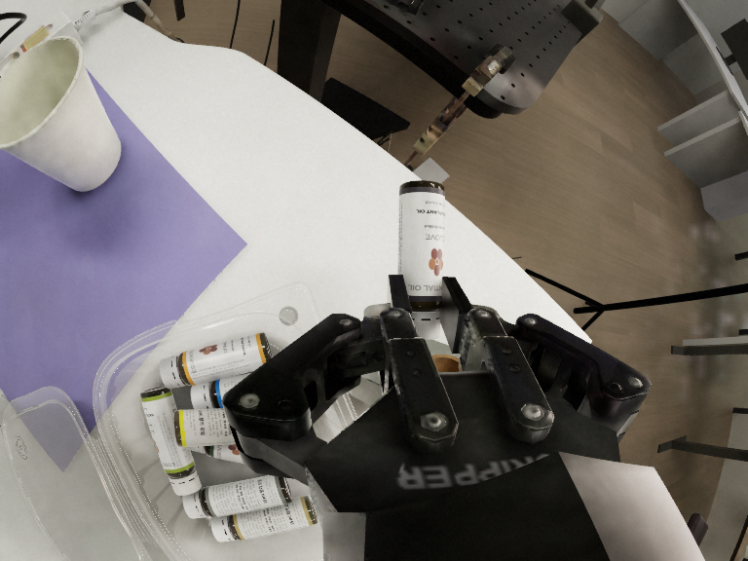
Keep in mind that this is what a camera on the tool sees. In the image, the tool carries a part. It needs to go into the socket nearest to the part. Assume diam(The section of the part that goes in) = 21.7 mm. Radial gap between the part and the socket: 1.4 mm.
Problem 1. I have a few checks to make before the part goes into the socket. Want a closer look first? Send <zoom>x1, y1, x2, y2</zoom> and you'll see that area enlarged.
<zoom>250, 140, 570, 460</zoom>
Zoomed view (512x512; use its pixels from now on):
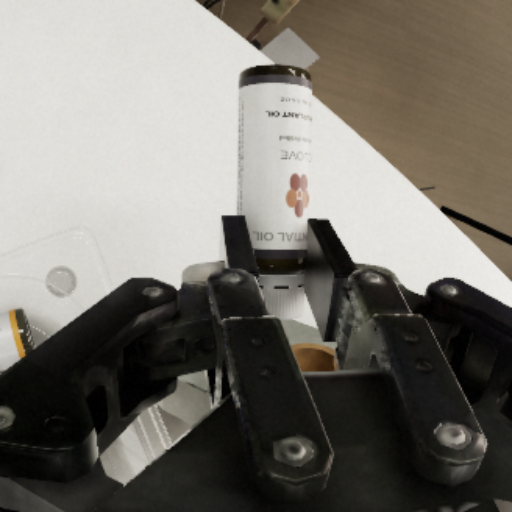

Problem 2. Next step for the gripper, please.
Swing the part's back end 25° toward the viewer, pivoting on its leading end. Shift the part 14.6 mm to the right and 5.7 mm away from the viewer. Then push it straight in.
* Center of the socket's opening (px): x=309, y=369
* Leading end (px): x=270, y=314
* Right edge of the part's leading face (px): x=303, y=315
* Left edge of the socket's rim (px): x=275, y=367
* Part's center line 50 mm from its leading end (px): x=274, y=158
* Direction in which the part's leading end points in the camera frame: [-0.02, 1.00, 0.03]
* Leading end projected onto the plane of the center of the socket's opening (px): x=267, y=377
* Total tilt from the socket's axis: 25°
